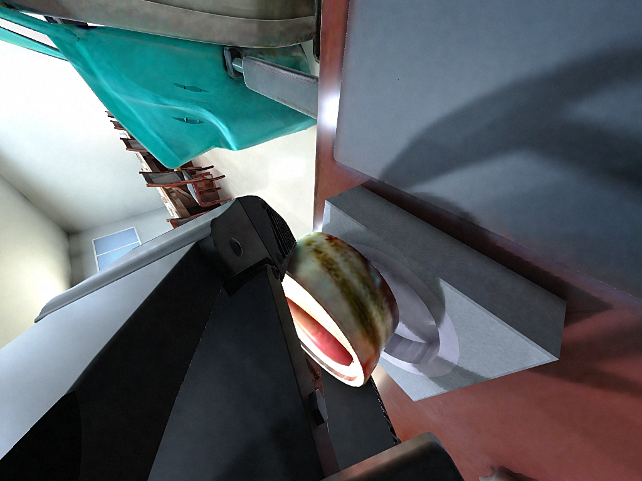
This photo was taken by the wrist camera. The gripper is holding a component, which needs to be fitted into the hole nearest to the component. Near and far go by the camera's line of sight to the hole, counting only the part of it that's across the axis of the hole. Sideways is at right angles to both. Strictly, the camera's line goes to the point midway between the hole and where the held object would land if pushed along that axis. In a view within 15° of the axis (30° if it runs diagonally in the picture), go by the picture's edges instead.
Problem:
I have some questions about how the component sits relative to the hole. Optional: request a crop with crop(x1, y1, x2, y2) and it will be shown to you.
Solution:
crop(210, 130, 490, 410)
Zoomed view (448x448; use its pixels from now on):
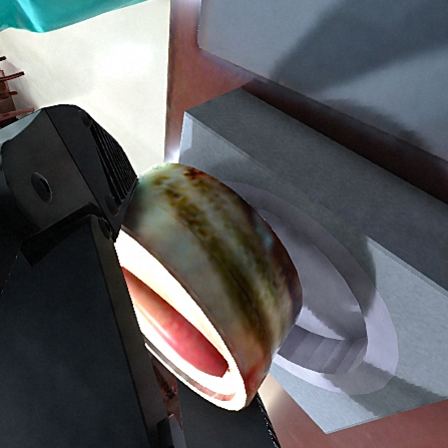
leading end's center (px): [206, 248]
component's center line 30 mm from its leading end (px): [151, 304]
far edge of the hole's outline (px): [227, 309]
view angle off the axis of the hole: 58°
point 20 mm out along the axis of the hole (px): [229, 319]
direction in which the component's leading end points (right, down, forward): [0.67, -0.50, 0.55]
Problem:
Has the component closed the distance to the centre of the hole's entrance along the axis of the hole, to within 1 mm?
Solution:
no
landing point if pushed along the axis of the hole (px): [227, 232]
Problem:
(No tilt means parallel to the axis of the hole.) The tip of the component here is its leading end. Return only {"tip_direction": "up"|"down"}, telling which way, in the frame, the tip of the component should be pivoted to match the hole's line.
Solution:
{"tip_direction": "down"}
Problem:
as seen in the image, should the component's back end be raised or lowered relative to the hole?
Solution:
it should be raised.
